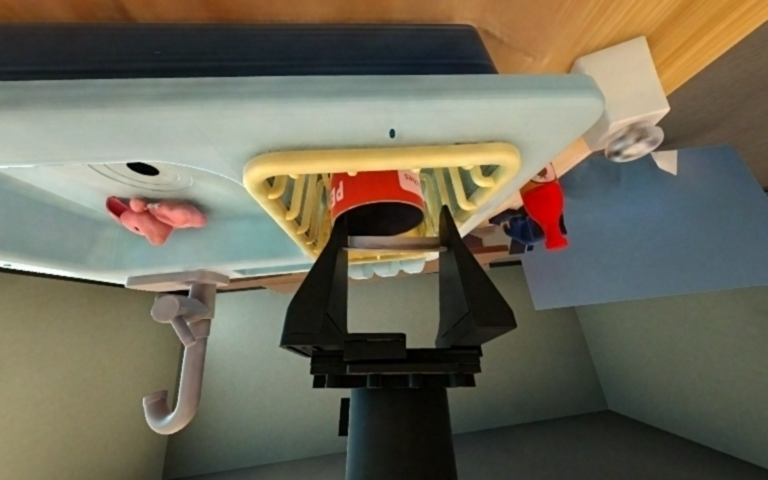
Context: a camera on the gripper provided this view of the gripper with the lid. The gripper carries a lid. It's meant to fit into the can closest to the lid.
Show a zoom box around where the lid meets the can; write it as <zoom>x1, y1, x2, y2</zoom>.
<zoom>270, 130, 470, 330</zoom>
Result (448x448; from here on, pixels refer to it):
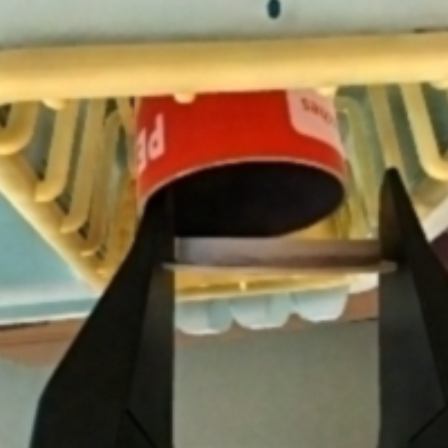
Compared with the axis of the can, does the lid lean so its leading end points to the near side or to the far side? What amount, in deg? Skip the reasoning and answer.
18° to the near side
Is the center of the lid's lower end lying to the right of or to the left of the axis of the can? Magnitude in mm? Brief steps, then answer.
Leading end at (278, 238), can at (245, 207)
Gap along the axis ≈ 10.5 mm
Pushed straight in, it lands at (274, 204)
Its miss has a component of 29.7 px right
Scale that way ≈ 3.39 px/mm
Offset = 29.7 / 3.39 = 8.8 mm
Answer: 8.8 mm right
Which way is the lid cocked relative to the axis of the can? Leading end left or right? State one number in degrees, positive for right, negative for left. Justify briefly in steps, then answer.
Leading end at (278, 238)
10 mm back along its center line: (278, 272)
If it were straight, that would be at (282, 271)
The difference has a component of 4.3 px left
At about 3.49 px/mm, that's 4.3 / 3.49 = 1.2 mm
Its back end leans asin(1.2 / 10) = 7° that way, so its leading end points right
Answer: 7
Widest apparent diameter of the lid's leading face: 202 px
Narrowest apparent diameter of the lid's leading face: 2 px
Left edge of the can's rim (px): (145, 218)
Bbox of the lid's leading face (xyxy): [177, 237, 380, 239]
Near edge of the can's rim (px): (236, 161)
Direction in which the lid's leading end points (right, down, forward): [0.01, -1.00, -0.01]
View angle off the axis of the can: 68°
